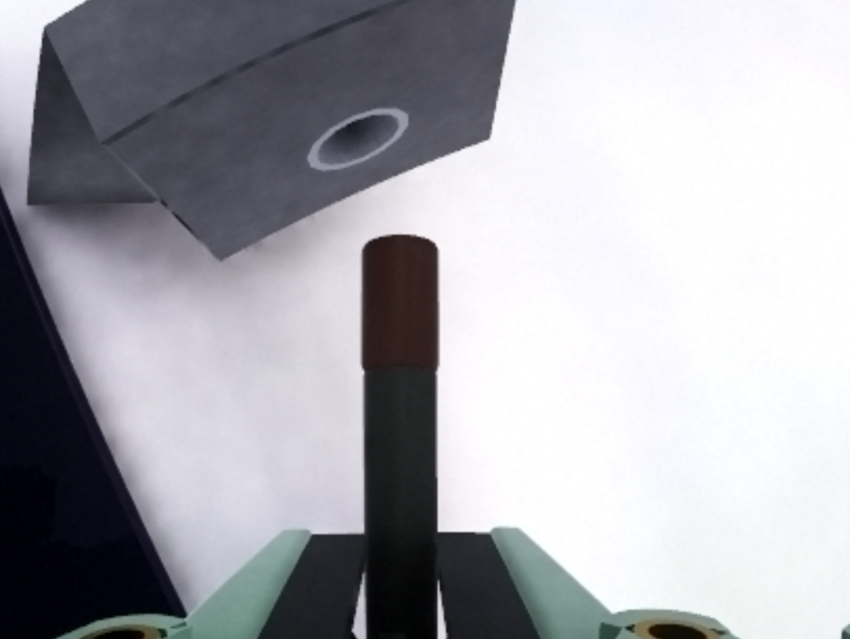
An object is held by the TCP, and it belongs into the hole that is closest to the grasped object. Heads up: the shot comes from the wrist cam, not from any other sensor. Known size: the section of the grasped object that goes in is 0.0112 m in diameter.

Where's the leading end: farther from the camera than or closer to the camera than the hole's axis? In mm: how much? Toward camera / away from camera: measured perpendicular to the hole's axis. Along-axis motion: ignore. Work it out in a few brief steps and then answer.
Leading end at (400, 243), hole at (358, 139)
Gap along the axis ≈ 19.0 mm
Pushed straight in, it lands at (344, 145)
Its miss has a component of 1.6 px closer to the camera
Scale that way ≈ 2.75 px/mm
Offset = 1.6 / 2.75 = 0.6 mm
So: Closer, 0.6 mm
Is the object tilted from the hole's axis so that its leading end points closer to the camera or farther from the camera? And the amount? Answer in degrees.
Farther, 5 deg
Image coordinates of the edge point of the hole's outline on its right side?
(399, 120)
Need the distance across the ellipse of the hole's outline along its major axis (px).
89 px
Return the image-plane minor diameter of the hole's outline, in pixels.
36 px
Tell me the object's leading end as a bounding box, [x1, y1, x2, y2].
[361, 230, 438, 255]
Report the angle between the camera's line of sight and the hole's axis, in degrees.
64 deg
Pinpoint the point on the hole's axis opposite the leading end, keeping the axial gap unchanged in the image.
(414, 238)
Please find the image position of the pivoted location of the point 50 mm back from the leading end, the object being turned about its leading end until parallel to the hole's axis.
(550, 546)
